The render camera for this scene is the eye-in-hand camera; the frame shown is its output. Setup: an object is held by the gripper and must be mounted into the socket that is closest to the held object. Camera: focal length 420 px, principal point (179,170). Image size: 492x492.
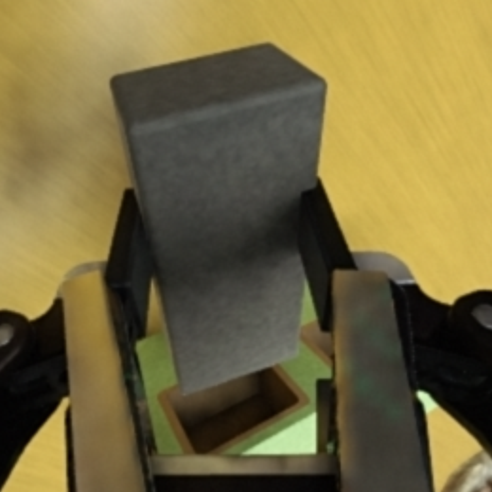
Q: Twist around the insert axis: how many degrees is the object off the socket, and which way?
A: 11°, clockwise

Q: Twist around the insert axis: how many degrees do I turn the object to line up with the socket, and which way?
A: 11°, counterclockwise

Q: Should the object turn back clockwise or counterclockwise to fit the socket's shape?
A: counterclockwise

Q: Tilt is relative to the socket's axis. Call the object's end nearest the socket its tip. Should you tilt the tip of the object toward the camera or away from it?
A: toward

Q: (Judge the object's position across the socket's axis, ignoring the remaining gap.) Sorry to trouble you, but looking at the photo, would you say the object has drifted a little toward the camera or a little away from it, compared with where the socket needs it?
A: away

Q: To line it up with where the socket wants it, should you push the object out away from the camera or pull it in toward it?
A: Pull in

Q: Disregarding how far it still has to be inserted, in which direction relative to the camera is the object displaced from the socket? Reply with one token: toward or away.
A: away
